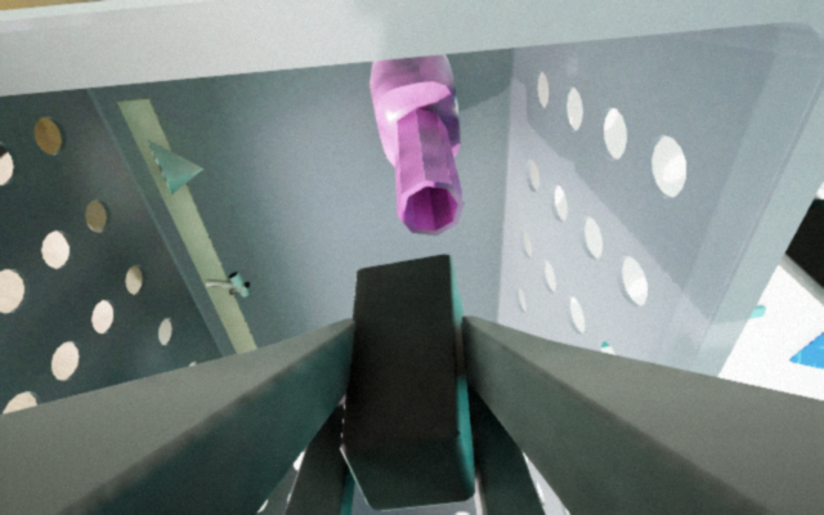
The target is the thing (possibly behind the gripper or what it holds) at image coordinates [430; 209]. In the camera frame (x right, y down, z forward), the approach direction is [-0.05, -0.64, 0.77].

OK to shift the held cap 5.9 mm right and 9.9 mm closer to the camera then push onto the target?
Not yet. Tilt the held cap's back end 3° right and 6° farther from the camera, pivoting on its leading end. Then make that move, and guide it straight on.

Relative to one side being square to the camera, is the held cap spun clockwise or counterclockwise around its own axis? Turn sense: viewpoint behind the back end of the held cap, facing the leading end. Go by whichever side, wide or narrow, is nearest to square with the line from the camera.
counterclockwise
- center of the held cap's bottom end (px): (412, 299)
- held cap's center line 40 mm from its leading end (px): (410, 479)
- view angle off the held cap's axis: 39°
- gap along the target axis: 17.6 mm
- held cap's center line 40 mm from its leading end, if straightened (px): (427, 494)
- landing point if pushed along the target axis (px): (408, 246)
